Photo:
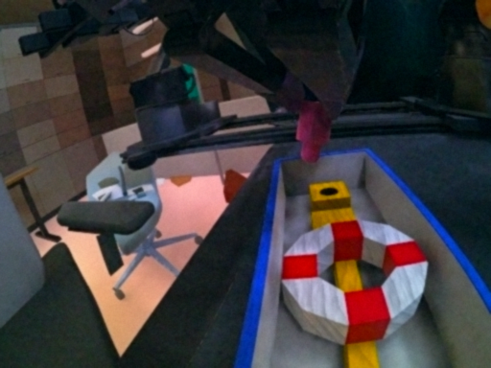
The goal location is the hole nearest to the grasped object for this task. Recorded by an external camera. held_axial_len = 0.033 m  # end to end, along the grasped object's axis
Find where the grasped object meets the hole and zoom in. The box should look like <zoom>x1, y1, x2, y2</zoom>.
<zoom>240, 70, 380, 210</zoom>
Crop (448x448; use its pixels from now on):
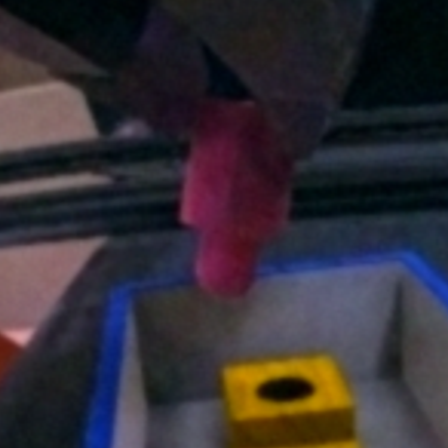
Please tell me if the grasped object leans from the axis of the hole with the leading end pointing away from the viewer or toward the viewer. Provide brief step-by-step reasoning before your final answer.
If it were straight, the grasped object would be seen about 71° from end-on
It's seen about 79° from end-on
Its top leans 79 - 71 = 8° away from the viewer, so its leading end points toward the viewer
So: Toward
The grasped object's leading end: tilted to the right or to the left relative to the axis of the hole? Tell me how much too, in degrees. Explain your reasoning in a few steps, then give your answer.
Leading end at (222, 292)
30 mm back along its center line: (247, 122)
If it were straight, that would be at (200, 122)
The difference has a component of 46.7 px to the right
At about 5.89 px/mm, that's 46.7 / 5.89 = 7.9 mm
Its top leans asin(7.9 / 30) = 15° that way, so its leading end points to the left
So: Left, 15 degrees
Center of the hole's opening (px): (285, 385)
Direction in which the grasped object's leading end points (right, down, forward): [-0.10, 0.94, 0.31]
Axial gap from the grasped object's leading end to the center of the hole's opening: 19.2 mm
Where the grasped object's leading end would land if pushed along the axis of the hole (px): (231, 390)
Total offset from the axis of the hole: 10.1 mm
